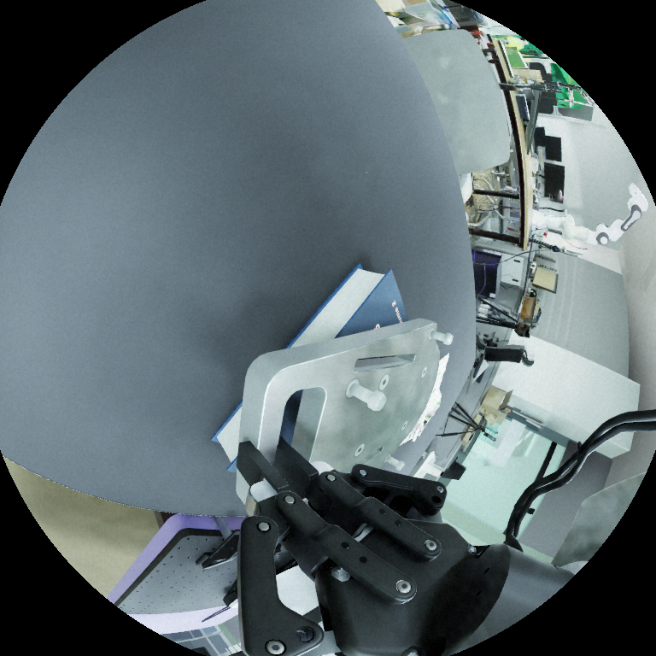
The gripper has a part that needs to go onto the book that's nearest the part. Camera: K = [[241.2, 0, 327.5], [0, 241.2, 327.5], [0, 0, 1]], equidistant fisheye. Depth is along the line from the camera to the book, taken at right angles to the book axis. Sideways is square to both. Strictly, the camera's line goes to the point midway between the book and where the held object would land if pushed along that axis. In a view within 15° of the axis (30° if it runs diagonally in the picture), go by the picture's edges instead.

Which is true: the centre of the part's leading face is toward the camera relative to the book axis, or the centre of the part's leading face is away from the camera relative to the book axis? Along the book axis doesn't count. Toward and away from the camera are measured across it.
toward
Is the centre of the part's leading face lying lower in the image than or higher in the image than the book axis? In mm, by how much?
higher, 9.5 mm
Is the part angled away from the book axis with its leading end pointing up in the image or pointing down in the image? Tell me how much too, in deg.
down, 4°
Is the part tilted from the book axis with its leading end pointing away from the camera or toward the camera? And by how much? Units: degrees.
toward, 1°
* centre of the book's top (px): (354, 404)
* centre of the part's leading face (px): (370, 404)
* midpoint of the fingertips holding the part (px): (257, 450)
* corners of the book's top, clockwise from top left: (391, 268), (420, 360), (325, 488), (226, 470)
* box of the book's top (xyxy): [226, 268, 420, 488]
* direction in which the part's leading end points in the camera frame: [-0.70, -0.26, 0.67]
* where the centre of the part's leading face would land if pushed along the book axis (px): (352, 393)
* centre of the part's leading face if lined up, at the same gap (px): (370, 416)
